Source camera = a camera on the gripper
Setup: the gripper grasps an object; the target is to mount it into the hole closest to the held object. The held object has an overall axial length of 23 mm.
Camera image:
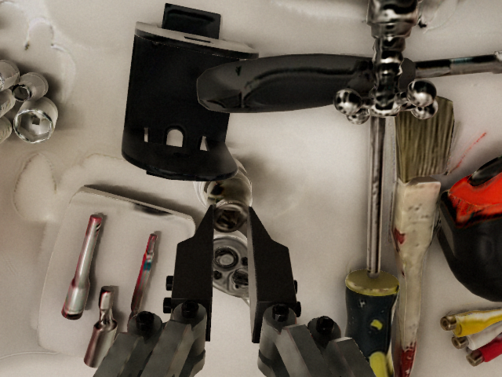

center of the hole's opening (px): (225, 191)
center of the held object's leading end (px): (229, 189)
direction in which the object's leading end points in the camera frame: [-0.05, -0.56, 0.83]
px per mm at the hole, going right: 2.1
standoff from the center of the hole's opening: 15.3 mm
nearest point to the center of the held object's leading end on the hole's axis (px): (230, 203)
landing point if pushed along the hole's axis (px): (224, 177)

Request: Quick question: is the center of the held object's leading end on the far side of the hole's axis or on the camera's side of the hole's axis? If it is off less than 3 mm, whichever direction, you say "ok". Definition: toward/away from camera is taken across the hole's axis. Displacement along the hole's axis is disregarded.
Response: camera's side

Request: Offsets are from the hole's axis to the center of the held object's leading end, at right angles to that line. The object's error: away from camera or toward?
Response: Toward the camera.

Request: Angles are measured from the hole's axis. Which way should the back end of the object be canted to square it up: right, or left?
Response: It should be canted right.

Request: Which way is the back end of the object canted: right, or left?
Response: It's canted left.

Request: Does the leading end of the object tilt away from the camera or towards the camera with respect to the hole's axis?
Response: towards

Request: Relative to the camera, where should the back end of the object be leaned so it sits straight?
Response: Toward the camera
